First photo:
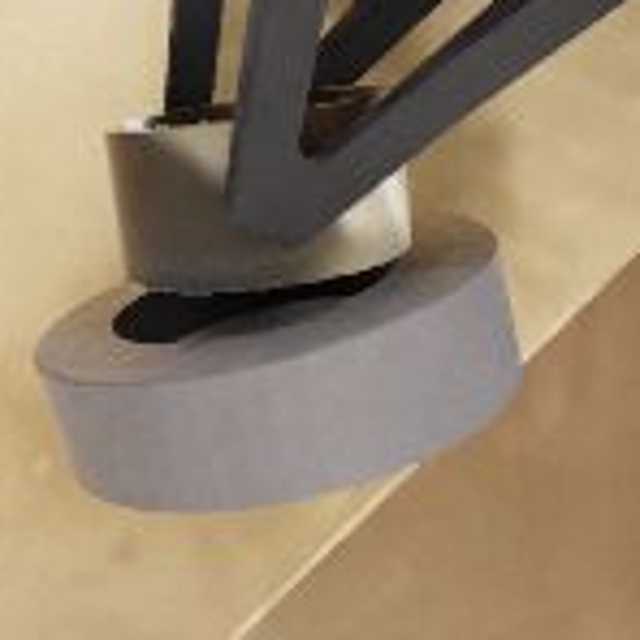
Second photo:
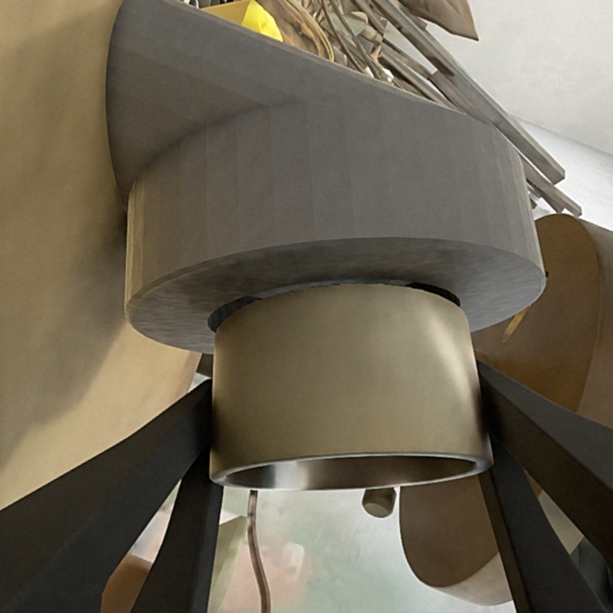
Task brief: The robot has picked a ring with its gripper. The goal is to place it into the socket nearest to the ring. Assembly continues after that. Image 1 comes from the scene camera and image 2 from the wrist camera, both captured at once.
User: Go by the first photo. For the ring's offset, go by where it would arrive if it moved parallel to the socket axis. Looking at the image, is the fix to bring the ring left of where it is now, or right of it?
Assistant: The fix is to bring it left.

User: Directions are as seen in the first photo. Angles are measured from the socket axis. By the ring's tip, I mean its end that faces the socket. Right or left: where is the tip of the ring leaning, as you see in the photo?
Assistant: left

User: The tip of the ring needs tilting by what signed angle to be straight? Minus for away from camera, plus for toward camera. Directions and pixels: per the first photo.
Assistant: -2.3°

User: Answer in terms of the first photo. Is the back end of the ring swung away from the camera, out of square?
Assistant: Yes
